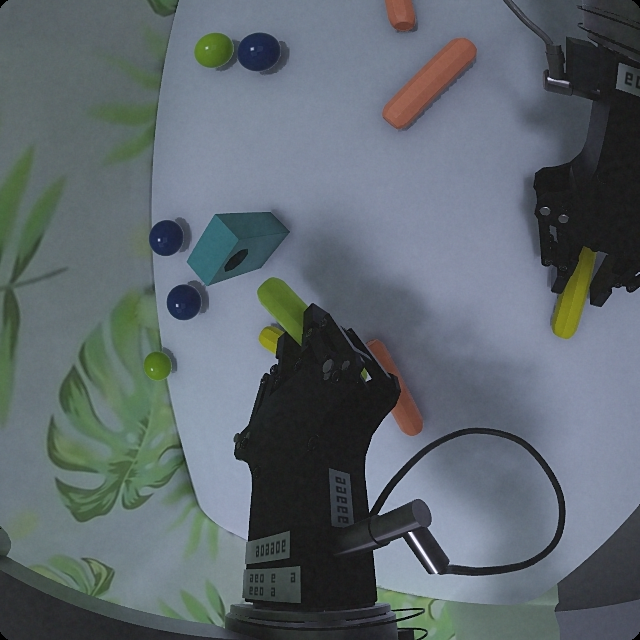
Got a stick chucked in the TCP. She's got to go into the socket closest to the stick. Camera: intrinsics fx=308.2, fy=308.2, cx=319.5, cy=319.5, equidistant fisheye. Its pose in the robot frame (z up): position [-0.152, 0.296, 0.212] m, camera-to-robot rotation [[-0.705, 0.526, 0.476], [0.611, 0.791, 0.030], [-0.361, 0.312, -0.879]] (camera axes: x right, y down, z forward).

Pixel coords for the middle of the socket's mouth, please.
[236, 260]
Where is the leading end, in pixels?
[264, 284]
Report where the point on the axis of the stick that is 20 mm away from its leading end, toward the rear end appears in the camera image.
[286, 307]
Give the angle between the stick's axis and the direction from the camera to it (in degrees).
77.1
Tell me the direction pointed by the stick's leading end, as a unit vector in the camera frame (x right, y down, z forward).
[-0.69, -0.72, 0.02]
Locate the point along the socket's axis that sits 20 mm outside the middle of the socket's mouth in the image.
[256, 282]
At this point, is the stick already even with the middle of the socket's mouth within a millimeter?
no
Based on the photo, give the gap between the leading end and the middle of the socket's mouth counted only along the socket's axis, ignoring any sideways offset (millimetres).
26
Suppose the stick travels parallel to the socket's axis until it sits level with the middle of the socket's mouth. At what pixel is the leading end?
[238, 255]
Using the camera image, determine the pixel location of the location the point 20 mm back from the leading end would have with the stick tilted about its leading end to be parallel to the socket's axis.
[286, 308]
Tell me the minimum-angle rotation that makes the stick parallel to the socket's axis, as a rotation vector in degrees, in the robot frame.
[0, 0, 0]
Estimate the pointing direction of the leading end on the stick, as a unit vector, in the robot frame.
[0.12, -0.99, 0.01]
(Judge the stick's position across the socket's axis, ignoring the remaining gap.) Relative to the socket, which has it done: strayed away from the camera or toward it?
toward
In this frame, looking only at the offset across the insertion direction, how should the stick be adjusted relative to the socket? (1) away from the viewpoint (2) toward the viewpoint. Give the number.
1
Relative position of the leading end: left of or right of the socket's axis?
right
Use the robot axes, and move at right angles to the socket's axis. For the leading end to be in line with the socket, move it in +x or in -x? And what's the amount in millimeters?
4 mm +x
